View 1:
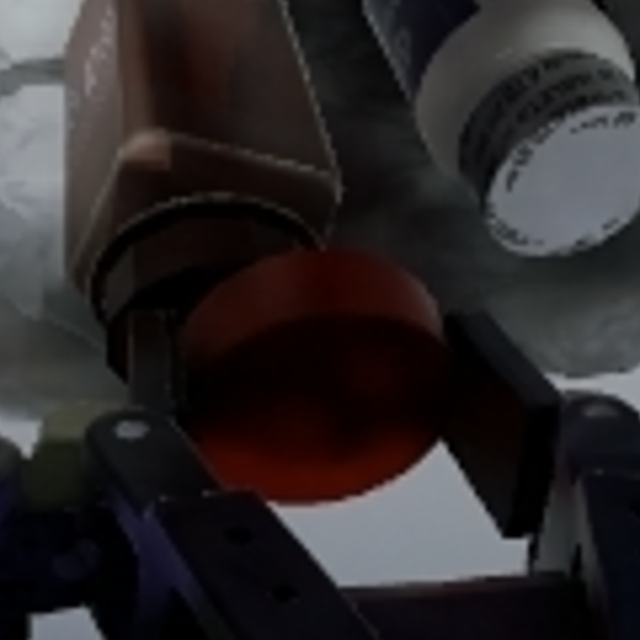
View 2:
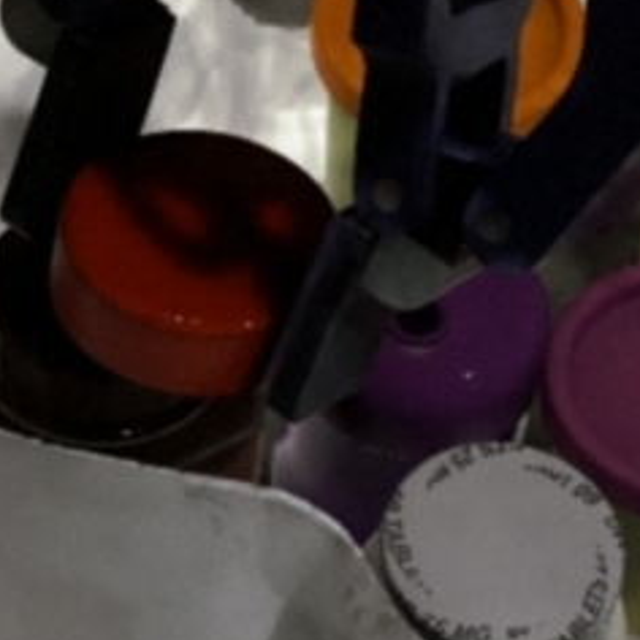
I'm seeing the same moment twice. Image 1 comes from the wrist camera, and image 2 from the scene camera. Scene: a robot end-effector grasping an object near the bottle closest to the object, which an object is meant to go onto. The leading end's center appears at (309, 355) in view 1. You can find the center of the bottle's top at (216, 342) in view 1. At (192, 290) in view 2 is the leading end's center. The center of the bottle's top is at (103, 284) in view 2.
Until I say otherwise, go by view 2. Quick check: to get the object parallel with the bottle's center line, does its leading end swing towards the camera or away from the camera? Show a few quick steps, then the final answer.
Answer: If it were straight, the object would be seen about 36° from end-on
It's seen about 45° from end-on
Its tail end leans 45 - 36 = 9° away from the camera, so its leading end points towards the camera
Final answer: away
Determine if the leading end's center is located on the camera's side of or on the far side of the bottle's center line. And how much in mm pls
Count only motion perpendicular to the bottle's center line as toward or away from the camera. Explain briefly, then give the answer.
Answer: View 2: leading end at (192, 290), bottle at (103, 284)
View 1: leading end at (309, 355), bottle at (216, 342)
Let g be the gap along the axis, d the offset away from view 2's camera, and s the offset to the right in view 2
s ≈ 13.8 mm
In view 2 it looks -0.1 mm out along the axis: 0.59 g + 0.81 d - 0.02 s = -0.1
In view 1 it looks 4.3 mm out along the axis: 0.77 g - 0.56 d - 0.29 s = 4.3
Solving: g = 7.2 mm, d = -5.0 mm
Final answer: 5.0 mm to the camera's side
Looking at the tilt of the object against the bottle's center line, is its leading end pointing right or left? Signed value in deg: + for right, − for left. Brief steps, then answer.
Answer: Leading end at (192, 290)
10 mm back along its center line: (199, 244)
If it were straight, that would be at (195, 251)
The difference has a component of 3.5 px right
At about 6.59 px/mm, that's 3.5 / 6.59 = 0.5 mm
Its tail end leans asin(0.5 / 10) = 3° that way, so its leading end points left
Final answer: -3
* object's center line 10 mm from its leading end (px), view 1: (318, 398)
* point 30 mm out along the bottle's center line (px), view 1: (237, 495)
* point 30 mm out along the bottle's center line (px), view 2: (110, 166)
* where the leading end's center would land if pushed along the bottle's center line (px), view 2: (189, 317)
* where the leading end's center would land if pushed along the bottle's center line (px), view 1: (302, 323)
